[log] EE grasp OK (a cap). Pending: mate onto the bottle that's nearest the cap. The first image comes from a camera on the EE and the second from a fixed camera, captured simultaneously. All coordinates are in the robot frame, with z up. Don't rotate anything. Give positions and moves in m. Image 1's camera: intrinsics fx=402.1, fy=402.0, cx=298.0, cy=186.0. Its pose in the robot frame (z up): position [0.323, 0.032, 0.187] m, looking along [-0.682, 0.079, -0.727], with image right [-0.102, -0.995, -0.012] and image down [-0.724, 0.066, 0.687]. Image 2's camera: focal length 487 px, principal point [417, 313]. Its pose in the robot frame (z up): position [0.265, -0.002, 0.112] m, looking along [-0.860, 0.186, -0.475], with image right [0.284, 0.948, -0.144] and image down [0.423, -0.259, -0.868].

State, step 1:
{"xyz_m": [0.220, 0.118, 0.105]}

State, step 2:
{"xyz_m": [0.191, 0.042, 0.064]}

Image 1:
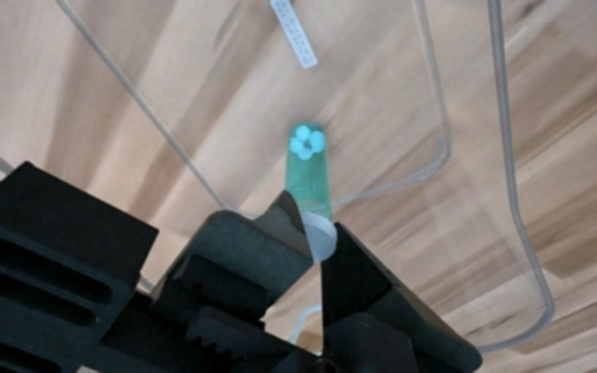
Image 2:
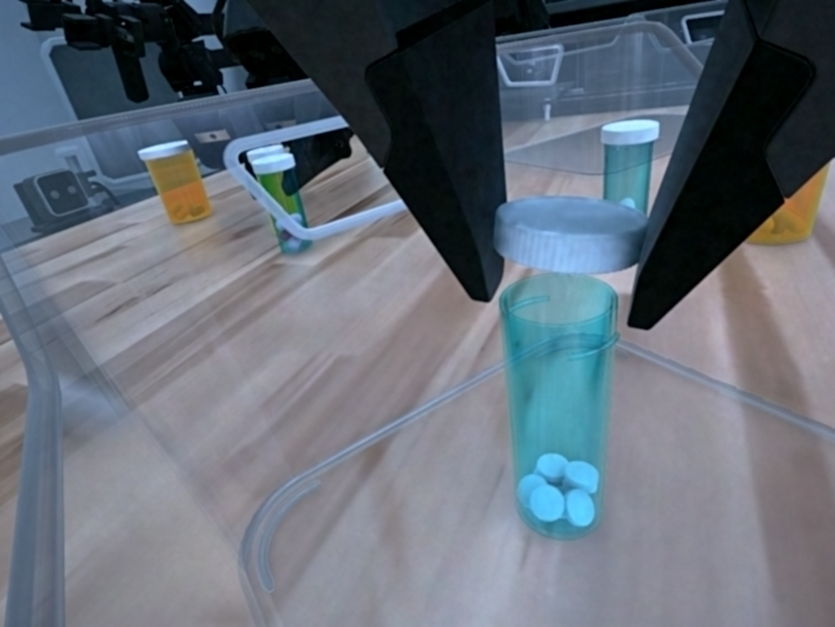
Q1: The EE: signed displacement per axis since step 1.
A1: [-0.029, -0.076, -0.041]
